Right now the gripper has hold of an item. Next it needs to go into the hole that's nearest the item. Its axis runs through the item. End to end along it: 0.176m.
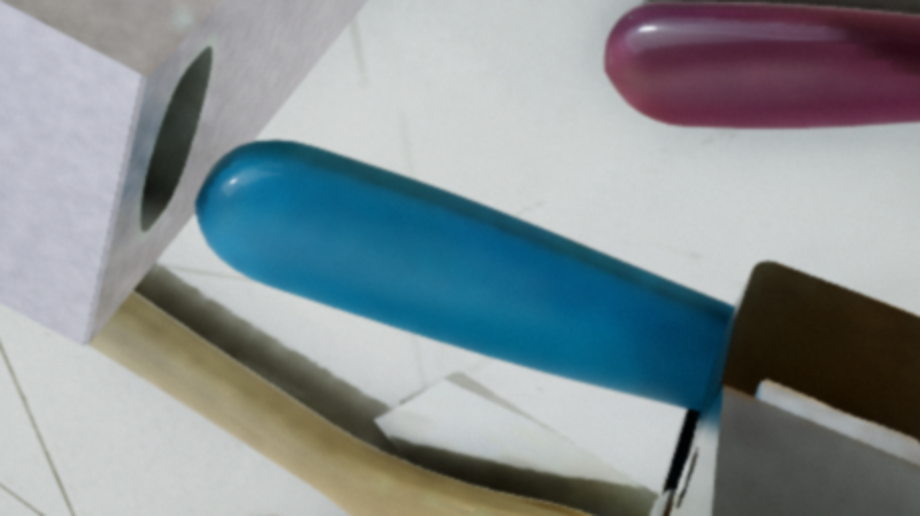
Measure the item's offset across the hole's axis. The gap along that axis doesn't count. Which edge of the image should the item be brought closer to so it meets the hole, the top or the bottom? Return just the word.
top
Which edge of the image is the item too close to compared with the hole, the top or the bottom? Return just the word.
bottom
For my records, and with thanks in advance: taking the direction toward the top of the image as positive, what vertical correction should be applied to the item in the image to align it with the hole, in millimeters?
+3.2 mm
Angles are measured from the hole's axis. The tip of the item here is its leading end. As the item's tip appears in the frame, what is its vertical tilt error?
Tip tilted down
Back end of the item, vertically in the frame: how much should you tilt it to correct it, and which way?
8°, down
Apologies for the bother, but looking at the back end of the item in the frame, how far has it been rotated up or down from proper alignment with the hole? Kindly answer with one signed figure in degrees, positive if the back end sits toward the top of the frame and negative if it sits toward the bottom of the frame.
+8°
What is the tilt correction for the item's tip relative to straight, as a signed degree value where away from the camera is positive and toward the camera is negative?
+3°
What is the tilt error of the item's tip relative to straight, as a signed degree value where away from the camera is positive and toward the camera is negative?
-3°
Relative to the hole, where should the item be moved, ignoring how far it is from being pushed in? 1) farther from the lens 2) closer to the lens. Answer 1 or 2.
2
